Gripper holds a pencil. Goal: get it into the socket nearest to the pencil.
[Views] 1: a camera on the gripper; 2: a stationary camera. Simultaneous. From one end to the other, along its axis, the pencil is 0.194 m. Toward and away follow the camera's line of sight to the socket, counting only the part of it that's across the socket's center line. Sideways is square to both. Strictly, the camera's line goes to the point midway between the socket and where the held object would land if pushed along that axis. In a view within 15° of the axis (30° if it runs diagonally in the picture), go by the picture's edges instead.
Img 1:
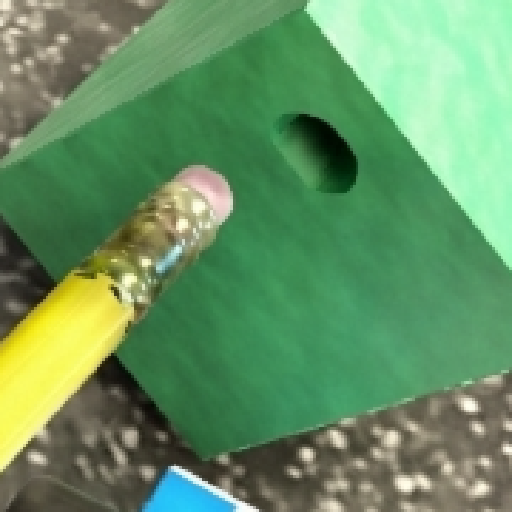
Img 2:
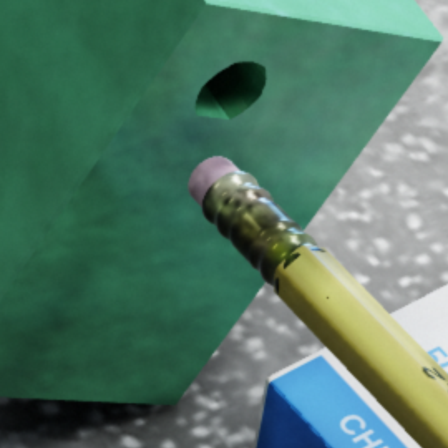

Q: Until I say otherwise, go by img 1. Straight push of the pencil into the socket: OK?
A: Not yet. Swing the pencil's tail end 10° away from the viewer, pivoting on its leading end. Shift the pencil 5 mm to the right and 6 mm toward the viewer. Then slide it straight in.

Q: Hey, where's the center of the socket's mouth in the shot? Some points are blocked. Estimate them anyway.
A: (314, 153)

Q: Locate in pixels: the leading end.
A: (208, 189)

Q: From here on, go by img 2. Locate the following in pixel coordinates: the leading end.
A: (207, 175)

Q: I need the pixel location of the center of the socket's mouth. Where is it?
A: (230, 92)

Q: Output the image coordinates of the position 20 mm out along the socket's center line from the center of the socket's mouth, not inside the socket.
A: (313, 208)

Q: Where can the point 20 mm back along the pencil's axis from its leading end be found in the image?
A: (300, 271)

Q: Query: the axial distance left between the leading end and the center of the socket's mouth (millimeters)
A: 7

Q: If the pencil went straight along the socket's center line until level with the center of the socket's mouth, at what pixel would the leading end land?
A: (179, 134)

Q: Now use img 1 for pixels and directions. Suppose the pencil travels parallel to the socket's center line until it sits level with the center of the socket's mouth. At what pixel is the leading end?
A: (250, 146)

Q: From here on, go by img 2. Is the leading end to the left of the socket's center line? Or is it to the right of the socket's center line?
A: Left

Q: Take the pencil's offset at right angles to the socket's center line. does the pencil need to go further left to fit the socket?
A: no

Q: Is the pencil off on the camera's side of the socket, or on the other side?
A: the other side
